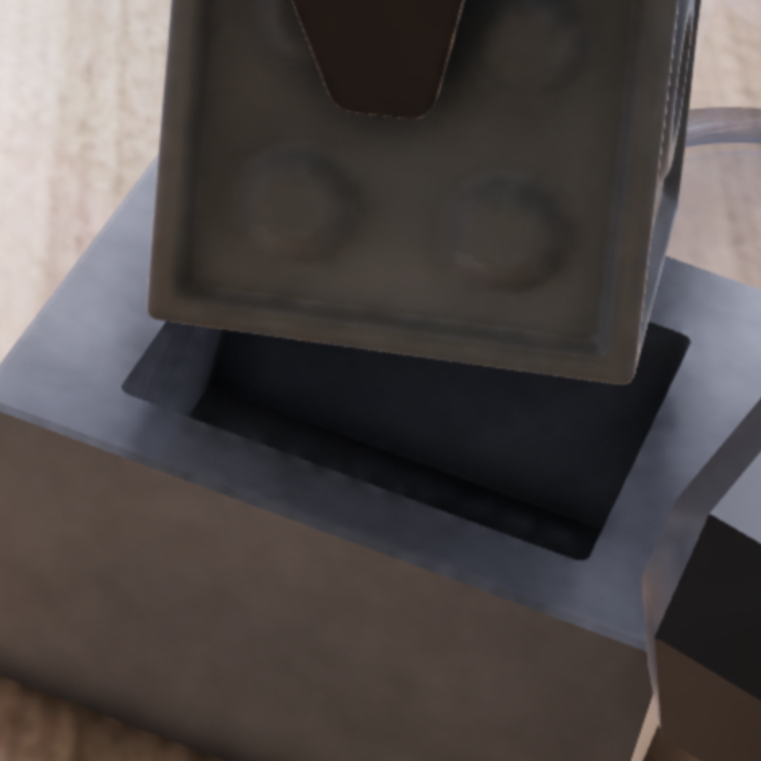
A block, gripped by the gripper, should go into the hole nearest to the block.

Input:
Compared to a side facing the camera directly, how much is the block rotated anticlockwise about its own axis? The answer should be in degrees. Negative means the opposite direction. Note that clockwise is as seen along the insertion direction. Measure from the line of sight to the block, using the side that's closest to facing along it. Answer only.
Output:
-6.1
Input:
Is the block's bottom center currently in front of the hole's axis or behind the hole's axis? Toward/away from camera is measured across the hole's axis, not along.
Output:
behind
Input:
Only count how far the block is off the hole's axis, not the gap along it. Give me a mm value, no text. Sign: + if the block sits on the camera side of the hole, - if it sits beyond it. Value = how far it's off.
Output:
-0.9
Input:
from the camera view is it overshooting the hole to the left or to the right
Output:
to the left
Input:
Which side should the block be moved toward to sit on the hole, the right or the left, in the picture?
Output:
right
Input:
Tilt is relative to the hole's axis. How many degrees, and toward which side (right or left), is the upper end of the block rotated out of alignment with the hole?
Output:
9.8° to the left
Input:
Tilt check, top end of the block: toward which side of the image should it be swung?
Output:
Right
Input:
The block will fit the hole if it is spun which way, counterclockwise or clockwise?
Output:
clockwise
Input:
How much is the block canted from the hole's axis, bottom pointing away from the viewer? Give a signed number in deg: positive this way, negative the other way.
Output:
-7.1
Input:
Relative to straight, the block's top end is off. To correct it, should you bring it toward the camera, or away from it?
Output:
toward
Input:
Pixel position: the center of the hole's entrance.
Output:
[416, 363]
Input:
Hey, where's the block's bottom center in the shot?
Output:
[421, 266]
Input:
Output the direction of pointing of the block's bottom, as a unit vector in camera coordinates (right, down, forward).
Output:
[-0.09, 0.93, 0.36]
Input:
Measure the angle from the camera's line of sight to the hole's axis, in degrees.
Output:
59.2
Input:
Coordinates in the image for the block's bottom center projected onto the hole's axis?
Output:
[441, 276]
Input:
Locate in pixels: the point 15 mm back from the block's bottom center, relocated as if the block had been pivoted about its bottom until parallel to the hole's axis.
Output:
[452, 157]
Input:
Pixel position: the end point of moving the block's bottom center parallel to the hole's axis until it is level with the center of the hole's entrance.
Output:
[396, 353]
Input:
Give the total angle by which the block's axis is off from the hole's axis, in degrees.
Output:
12.1
